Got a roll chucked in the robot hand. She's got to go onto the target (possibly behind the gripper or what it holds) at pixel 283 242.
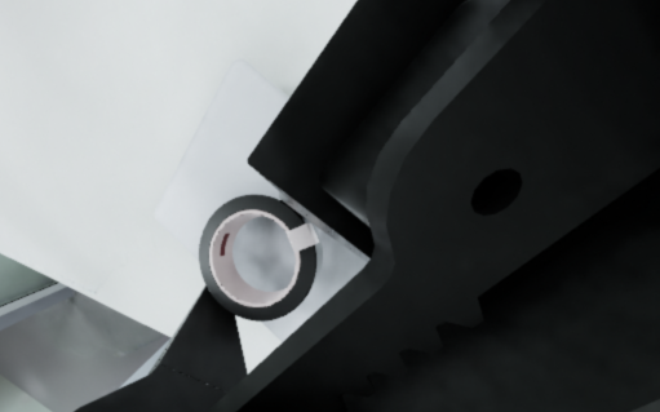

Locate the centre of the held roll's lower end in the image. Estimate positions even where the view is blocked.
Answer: (266, 254)

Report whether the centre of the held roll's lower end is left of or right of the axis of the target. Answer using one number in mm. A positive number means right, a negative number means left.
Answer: -4.5

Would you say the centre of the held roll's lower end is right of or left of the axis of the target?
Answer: Left

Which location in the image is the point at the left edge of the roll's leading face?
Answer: (220, 246)

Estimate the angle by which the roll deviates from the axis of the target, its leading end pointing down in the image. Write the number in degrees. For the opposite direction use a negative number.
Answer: 13

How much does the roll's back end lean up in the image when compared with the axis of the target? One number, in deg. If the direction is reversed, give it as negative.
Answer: 13

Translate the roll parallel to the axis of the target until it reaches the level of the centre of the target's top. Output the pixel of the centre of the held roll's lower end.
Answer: (274, 245)

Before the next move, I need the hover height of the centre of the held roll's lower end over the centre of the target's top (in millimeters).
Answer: 14.4 mm

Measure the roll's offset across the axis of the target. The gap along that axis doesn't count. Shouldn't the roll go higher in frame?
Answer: Yes
